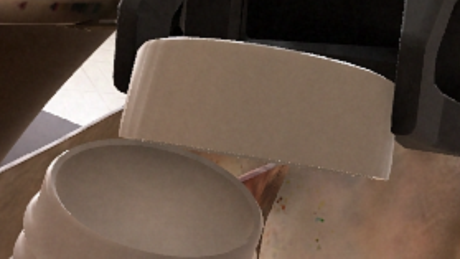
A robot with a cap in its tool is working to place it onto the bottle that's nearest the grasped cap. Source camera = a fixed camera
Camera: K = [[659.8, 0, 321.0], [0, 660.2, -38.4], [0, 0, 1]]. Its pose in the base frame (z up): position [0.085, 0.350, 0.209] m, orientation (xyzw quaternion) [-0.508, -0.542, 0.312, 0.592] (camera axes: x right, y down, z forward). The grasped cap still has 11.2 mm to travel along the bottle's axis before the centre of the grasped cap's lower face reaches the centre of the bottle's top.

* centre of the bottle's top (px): (160, 190)
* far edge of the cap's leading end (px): (254, 160)
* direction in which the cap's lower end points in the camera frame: [-0.15, 0.94, -0.31]
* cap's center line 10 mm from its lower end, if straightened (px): (275, 98)
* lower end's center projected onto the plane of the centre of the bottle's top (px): (231, 225)
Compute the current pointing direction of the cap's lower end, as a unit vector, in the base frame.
[0.43, 0.05, -0.90]
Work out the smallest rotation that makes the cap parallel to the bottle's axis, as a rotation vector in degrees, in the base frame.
[-3, 26, 0]
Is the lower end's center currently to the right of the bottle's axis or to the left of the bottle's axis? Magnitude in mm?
12.3 mm right
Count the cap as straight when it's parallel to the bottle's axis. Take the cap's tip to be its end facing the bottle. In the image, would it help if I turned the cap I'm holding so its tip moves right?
No
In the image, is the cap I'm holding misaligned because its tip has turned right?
Yes
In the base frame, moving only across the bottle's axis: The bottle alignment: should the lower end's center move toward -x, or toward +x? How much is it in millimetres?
6.0 mm -x
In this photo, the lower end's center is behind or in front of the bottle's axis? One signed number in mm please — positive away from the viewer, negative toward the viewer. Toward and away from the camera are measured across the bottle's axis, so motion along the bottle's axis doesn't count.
-3.6
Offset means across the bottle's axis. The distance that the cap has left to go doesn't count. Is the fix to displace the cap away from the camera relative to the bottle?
Yes
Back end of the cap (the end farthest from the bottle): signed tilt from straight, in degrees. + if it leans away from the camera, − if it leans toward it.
25°
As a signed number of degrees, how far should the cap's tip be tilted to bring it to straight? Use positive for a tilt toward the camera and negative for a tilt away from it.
-25°
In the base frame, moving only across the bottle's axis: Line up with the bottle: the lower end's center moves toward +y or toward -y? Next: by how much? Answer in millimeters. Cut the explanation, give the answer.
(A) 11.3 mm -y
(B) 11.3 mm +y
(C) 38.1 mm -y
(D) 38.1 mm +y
A
